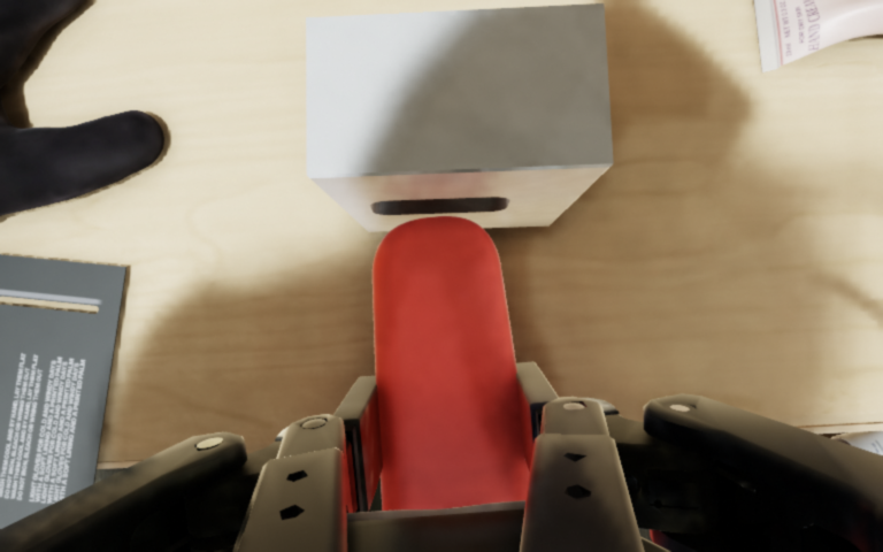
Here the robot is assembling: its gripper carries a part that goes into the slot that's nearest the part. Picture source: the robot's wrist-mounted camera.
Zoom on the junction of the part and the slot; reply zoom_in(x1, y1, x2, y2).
zoom_in(270, 112, 710, 552)
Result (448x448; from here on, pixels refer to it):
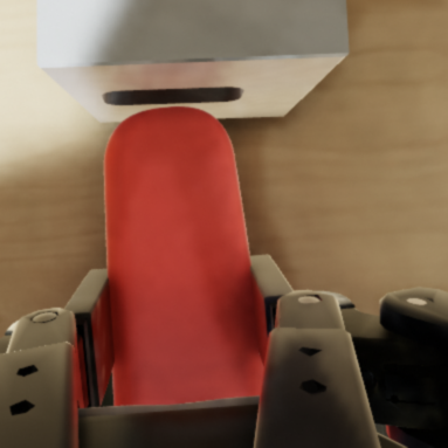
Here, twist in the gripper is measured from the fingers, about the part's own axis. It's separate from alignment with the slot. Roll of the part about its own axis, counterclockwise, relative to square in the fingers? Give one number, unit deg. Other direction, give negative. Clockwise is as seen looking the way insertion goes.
1
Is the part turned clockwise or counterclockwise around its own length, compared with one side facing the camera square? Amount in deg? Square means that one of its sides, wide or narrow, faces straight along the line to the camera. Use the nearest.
3° counterclockwise
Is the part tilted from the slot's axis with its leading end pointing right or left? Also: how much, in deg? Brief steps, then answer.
Leading end at [164, 110]
50 mm back along its center line: [181, 286]
If it were straight, that would be at [168, 287]
The difference has a component of 12.3 px right
At about 3.59 px/mm, that's 12.3 / 3.59 = 3.4 mm
Its rear end leans asin(3.4 / 50) = 4° that way, so its leading end points left
Final answer: 4° left
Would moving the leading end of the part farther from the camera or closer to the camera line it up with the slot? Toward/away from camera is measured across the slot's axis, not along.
closer
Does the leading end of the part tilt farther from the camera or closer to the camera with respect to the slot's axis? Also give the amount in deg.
0°
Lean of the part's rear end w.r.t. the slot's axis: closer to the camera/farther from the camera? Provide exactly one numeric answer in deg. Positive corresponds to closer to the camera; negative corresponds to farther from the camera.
0
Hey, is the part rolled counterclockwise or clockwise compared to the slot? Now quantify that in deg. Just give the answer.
1° counterclockwise
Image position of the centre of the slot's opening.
[171, 96]
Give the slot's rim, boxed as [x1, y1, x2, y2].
[102, 87, 243, 105]
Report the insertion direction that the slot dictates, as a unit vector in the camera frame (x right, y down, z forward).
[-0.03, -1.00, 0.08]
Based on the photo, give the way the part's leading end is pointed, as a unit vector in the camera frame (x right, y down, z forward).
[-0.10, -0.99, 0.08]
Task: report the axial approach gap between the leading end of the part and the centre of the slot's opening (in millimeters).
3.5
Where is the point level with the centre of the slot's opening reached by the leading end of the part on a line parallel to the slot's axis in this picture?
[164, 98]
